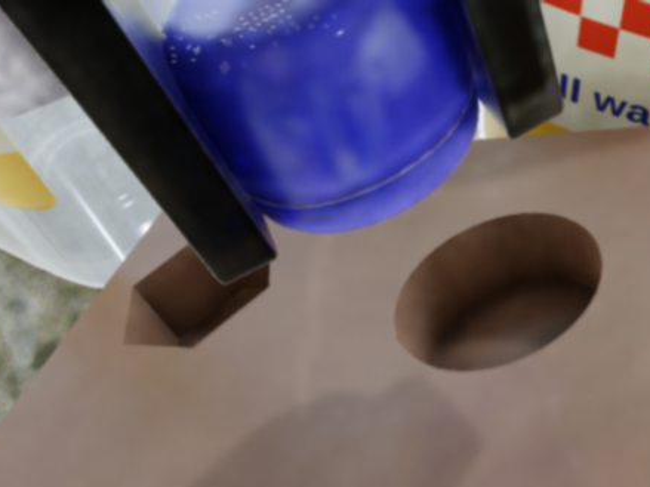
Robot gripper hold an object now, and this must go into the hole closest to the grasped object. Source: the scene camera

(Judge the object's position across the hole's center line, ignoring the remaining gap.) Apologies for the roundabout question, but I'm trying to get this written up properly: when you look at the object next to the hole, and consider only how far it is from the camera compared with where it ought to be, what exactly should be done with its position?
Move it farther from the camera
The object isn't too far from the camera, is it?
No, it isn't.
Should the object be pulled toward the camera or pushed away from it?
pushed
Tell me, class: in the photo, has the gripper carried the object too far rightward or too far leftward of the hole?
It has carried it too far leftward.
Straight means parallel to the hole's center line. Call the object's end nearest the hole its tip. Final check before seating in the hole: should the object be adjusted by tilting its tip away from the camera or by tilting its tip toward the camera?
It should be adjusted by tilting its tip 2° toward the camera.
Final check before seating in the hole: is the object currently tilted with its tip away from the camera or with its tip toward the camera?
It is tilted with its tip 2° away from the camera.
